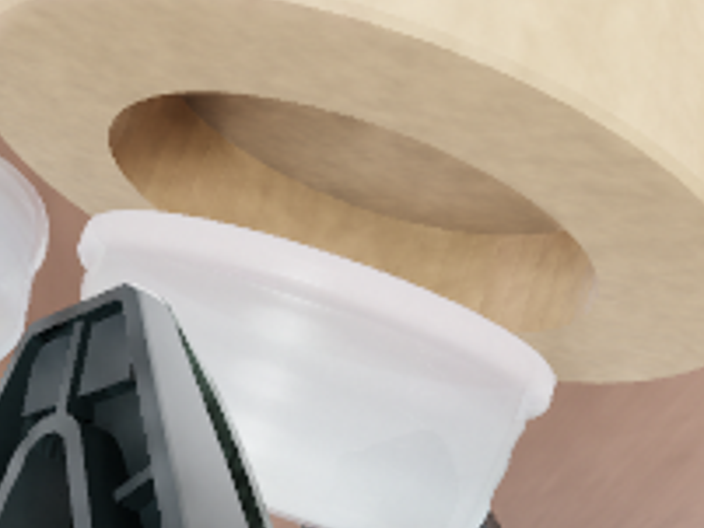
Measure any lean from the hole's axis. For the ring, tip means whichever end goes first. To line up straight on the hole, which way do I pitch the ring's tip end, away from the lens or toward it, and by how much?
Away from the lens, 4°
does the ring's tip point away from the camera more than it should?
no
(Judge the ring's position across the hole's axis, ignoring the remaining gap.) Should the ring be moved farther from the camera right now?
No
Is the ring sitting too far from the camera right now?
Yes
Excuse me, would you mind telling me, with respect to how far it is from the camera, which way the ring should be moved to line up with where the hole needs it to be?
Nearer the camera
